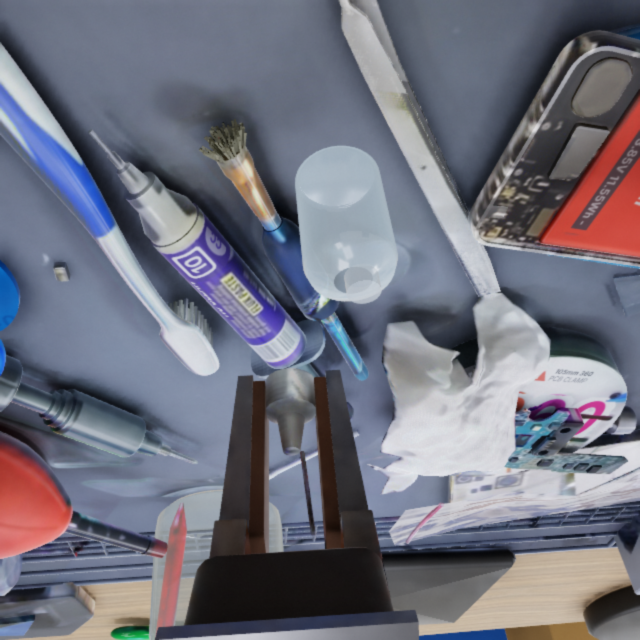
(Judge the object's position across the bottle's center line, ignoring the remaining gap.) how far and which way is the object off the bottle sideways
22.6 mm left
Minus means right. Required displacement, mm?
-22.6 mm
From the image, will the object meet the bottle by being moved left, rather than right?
No
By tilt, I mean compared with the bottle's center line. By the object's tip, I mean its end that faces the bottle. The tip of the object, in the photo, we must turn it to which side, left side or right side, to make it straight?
left
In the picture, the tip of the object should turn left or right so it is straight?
left
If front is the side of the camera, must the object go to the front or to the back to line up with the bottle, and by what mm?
To the front, 4.3 mm.
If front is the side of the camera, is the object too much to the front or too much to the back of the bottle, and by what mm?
Too much to the back, 4.3 mm.
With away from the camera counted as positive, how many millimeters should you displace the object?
-4.3 mm
